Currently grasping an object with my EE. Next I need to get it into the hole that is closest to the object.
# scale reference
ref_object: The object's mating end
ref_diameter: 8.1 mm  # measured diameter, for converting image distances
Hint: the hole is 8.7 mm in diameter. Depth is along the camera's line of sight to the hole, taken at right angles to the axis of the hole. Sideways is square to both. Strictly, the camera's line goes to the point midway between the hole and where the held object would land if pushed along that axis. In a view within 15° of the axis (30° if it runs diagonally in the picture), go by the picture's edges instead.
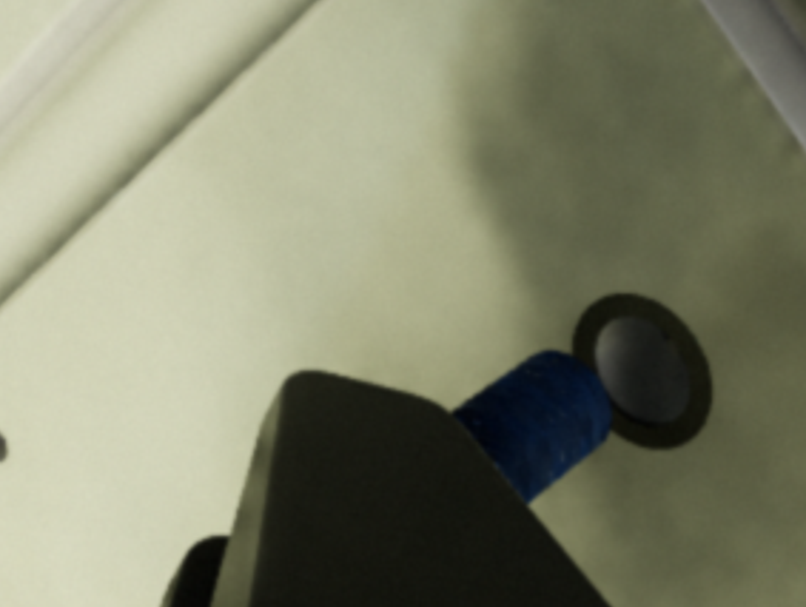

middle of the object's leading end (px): (565, 400)
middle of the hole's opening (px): (640, 372)
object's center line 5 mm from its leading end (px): (526, 429)
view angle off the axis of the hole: 40°
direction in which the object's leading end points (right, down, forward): [0.52, -0.18, 0.84]
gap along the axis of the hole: 8.3 mm
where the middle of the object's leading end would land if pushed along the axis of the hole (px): (624, 355)
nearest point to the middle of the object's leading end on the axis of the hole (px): (581, 418)
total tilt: 1°
